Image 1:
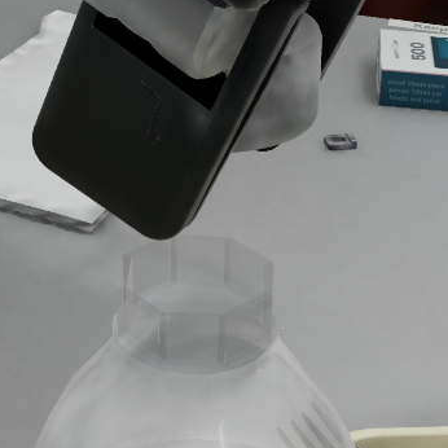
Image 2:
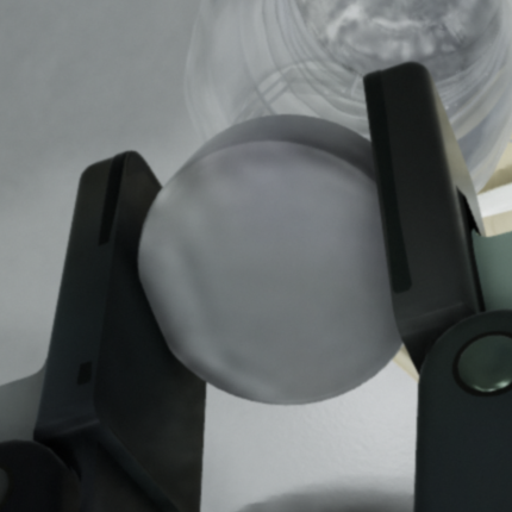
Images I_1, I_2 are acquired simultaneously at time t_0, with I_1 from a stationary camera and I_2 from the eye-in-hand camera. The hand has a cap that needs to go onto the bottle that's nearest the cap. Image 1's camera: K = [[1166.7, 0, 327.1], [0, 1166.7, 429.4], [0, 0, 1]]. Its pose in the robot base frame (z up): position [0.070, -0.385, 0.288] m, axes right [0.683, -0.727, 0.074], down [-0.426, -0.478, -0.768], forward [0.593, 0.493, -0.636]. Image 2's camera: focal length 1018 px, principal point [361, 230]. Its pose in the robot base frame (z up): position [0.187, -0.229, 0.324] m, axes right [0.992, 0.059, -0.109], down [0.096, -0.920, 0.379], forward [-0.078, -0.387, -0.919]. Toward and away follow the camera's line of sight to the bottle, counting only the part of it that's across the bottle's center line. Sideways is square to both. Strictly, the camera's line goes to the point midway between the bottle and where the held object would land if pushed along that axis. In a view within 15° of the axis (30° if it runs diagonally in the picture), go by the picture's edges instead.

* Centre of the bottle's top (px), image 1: [196, 275]
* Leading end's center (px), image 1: [208, 112]
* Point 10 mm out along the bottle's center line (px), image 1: [196, 214]
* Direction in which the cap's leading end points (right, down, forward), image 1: [-0.04, 0.81, 0.59]
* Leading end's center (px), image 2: [294, 241]
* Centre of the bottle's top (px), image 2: [312, 166]
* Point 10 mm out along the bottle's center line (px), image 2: [300, 192]
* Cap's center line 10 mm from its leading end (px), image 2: [280, 273]
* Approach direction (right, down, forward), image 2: [0.11, -0.38, 0.92]
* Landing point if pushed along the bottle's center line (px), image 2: [325, 169]
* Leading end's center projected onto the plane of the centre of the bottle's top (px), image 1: [207, 271]
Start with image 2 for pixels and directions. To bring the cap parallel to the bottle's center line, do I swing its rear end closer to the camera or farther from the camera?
Farther
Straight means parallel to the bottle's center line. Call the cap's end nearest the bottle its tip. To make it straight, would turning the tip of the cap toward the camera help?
Yes
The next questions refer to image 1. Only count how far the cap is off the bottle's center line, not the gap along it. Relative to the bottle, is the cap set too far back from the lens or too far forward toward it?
Too far back from the lens, 1.1 mm.
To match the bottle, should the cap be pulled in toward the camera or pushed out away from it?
Pulled in
